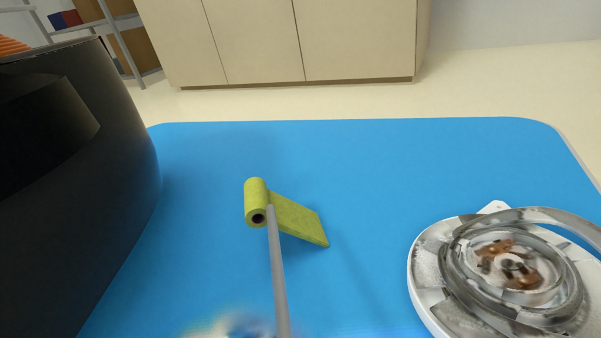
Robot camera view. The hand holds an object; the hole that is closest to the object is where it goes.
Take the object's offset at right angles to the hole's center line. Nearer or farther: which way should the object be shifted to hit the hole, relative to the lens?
Farther

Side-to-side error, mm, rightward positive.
9 mm

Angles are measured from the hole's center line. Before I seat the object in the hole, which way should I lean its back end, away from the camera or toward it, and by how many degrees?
Away from the camera, by 6 degrees.

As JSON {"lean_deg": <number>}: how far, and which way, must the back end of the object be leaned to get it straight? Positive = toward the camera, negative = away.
{"lean_deg": -6}

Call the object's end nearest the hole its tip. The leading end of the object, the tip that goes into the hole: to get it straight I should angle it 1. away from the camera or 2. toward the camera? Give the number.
2
